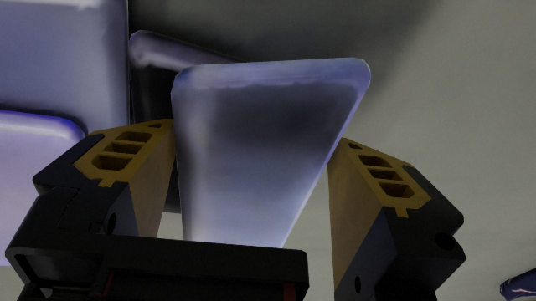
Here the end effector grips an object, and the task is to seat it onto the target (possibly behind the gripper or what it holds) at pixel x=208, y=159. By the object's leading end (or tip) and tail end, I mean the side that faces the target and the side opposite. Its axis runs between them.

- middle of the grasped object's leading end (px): (241, 181)
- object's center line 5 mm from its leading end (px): (240, 189)
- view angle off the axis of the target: 53.9 deg
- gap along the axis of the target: 19.0 mm
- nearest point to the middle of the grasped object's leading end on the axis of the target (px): (209, 188)
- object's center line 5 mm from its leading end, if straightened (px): (242, 189)
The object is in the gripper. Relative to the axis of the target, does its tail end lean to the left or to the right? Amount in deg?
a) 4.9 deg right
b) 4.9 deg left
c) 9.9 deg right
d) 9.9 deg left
d
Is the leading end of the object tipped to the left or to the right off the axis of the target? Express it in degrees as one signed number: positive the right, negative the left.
9.9
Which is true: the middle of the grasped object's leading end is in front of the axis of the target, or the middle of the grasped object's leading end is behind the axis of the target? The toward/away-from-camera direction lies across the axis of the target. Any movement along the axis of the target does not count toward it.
in front
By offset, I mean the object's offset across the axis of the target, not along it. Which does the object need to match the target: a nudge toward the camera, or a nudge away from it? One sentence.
It needs a nudge away from the camera.
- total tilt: 10.3 deg
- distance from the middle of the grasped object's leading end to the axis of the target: 17.2 mm
